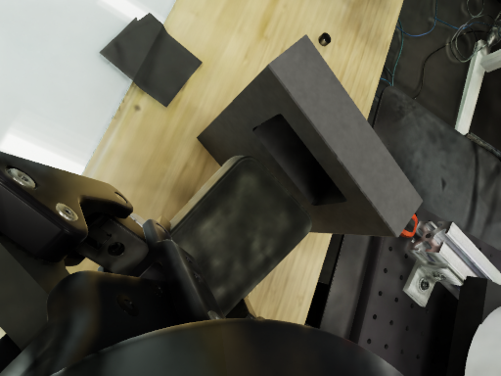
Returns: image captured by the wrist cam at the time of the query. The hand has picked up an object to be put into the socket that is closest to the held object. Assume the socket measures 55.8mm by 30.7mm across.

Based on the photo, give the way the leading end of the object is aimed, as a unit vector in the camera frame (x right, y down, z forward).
[0.70, -0.71, 0.10]

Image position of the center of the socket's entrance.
(297, 164)

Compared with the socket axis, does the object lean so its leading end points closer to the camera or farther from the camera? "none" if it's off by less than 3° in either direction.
Closer

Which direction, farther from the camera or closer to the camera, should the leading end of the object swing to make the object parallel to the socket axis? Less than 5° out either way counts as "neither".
Farther

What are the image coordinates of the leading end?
(277, 184)

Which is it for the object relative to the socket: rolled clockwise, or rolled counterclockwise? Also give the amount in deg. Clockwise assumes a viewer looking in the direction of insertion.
Counterclockwise, 1°

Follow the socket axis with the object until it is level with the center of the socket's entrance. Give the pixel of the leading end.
(290, 171)

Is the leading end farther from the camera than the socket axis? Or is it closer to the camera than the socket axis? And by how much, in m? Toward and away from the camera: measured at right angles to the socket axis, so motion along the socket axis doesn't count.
Farther, 0.0104 m

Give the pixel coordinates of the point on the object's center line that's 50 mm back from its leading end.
(211, 253)

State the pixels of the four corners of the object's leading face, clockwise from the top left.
(243, 154), (255, 152), (316, 217), (296, 209)

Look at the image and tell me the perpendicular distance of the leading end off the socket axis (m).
0.0104 m
